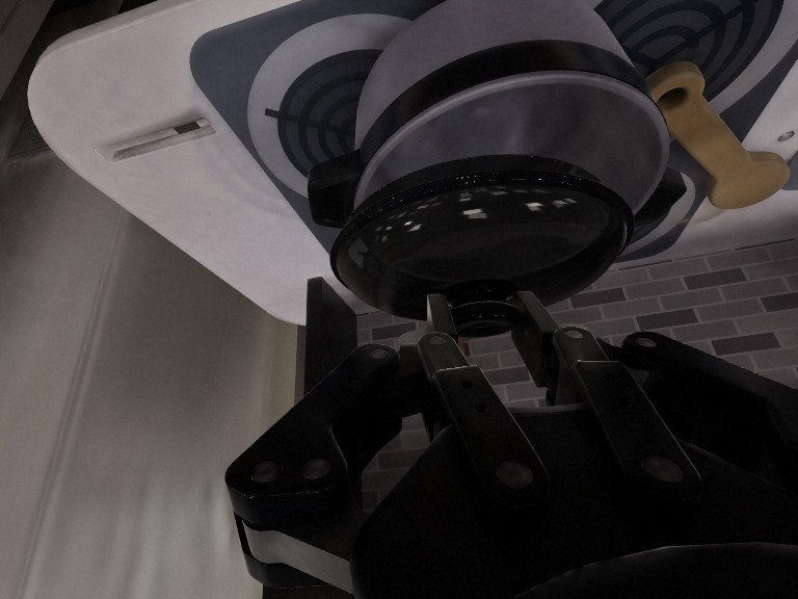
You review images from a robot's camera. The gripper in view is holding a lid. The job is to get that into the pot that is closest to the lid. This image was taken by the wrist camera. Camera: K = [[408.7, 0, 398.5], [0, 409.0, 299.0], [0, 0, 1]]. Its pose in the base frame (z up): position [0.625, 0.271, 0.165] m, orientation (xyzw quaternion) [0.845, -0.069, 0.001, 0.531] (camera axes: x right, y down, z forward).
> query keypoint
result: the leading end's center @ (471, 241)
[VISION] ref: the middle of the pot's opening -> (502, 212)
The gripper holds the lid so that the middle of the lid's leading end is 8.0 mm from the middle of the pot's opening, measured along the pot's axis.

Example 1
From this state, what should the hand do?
Swing the lid's back end 4° right and 4° towards the camera, pivoting on its leading end. Shift the lid 1.5 cm right and 0.4 cm towards the camera. Then slide it straight in.
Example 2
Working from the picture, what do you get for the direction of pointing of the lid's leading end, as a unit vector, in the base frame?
[0.05, 0.09, -1.00]
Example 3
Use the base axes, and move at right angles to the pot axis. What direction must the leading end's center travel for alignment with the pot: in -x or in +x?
+x
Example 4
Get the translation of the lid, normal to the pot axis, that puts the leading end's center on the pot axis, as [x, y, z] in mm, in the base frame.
[13.8, 6.6, 0.0]
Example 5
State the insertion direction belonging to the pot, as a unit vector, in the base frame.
[0.00, 0.00, -1.00]
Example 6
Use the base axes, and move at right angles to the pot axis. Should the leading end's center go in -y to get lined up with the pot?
No
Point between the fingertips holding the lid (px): (476, 313)
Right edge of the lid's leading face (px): (610, 217)
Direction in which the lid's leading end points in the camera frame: [-0.04, -0.93, 0.35]
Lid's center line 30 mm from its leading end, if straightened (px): (483, 304)
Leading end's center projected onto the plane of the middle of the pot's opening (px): (468, 226)
